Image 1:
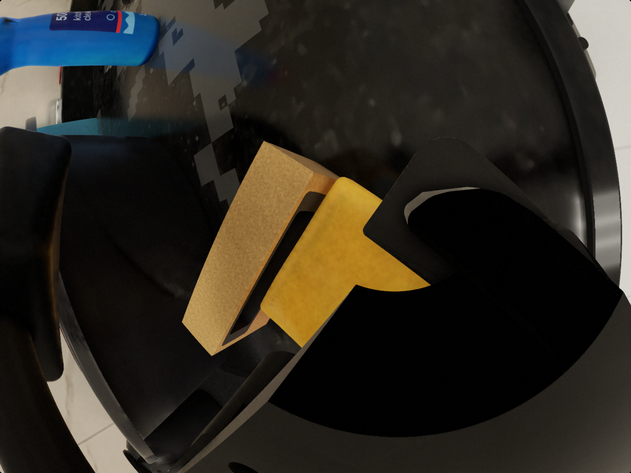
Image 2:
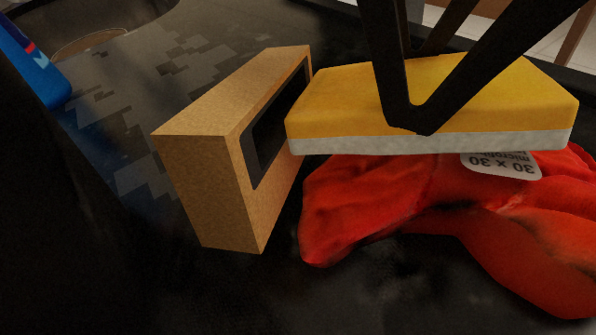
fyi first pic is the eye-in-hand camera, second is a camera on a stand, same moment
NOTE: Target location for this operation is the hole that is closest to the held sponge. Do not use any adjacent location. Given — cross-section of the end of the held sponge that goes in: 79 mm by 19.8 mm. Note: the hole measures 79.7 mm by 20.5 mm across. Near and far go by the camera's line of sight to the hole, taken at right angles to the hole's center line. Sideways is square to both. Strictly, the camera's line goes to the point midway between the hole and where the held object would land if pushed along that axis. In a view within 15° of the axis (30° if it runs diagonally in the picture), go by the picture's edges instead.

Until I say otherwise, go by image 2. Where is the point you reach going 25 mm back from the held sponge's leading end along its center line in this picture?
[350, 102]
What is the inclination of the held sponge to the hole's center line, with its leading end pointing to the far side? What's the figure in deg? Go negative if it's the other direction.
1.5
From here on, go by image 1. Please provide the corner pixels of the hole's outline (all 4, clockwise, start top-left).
[298, 211], [318, 211], [250, 323], [228, 335]
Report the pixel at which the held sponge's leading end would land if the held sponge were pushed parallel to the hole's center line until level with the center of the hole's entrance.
[298, 241]
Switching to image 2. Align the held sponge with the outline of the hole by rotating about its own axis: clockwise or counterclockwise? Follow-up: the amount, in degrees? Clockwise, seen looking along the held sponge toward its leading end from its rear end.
1.3° counterclockwise
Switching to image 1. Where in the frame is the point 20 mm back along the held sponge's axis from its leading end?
[333, 270]
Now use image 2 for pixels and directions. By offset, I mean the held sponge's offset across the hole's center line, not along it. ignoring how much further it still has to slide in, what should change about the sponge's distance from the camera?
make it closer
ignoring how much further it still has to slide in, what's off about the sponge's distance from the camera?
it's too far
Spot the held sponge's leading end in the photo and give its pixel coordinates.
[305, 106]
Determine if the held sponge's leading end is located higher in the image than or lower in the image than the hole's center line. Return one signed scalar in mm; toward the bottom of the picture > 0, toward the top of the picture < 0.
-1.3
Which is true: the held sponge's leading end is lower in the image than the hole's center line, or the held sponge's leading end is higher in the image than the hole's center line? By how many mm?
1.3 mm higher
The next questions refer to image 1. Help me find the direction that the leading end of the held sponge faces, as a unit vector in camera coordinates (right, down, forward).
[-0.73, -0.58, 0.35]
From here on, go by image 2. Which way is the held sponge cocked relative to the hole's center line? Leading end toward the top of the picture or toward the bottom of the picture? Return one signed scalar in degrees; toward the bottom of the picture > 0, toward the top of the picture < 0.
3.5
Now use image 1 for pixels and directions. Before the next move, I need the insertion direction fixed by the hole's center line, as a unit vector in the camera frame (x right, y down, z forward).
[-0.76, -0.58, 0.29]
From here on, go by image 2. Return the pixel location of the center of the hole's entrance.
[286, 108]
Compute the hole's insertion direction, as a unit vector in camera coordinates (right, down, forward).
[-0.96, -0.04, 0.28]
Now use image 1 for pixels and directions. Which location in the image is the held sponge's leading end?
[302, 245]
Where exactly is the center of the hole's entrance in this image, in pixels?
[269, 278]
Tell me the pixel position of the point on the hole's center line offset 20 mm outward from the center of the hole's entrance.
[299, 304]
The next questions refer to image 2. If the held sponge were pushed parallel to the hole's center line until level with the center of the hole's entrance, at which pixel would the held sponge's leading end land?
[300, 106]
